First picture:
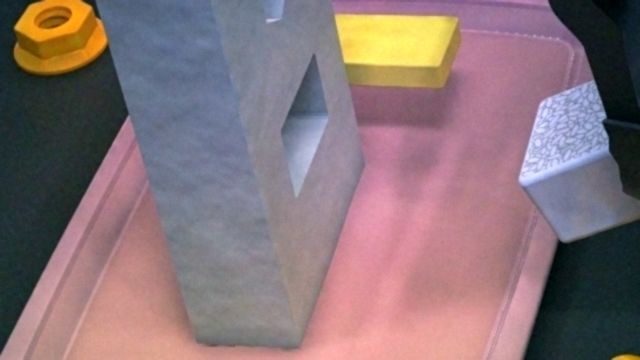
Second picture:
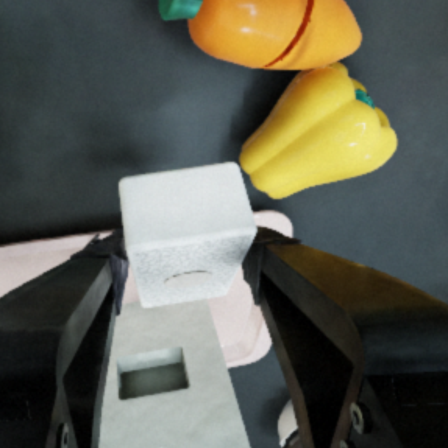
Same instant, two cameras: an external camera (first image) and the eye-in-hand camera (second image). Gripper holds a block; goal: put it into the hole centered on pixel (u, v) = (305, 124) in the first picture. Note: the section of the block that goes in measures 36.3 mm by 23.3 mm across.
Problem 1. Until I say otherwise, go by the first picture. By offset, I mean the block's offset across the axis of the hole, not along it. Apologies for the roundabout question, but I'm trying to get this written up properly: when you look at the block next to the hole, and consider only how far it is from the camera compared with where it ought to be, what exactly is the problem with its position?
It's too close to the camera
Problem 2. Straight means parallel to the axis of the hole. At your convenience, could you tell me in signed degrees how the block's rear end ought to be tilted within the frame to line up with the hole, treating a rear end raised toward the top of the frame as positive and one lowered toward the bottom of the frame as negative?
-20°
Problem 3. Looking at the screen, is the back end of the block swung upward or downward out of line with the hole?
upward
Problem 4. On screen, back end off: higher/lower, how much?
Higher, 20°
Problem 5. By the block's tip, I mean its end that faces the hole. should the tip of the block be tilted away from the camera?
no
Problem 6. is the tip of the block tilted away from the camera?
yes
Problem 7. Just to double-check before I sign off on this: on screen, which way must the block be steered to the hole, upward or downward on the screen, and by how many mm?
Upward, 11.8 mm
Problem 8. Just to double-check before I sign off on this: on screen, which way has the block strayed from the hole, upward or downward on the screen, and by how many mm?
Downward, 11.8 mm
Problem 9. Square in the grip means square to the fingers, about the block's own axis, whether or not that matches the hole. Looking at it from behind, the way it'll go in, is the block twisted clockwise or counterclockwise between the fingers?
counterclockwise
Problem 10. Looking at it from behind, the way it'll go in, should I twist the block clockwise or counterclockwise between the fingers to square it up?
clockwise
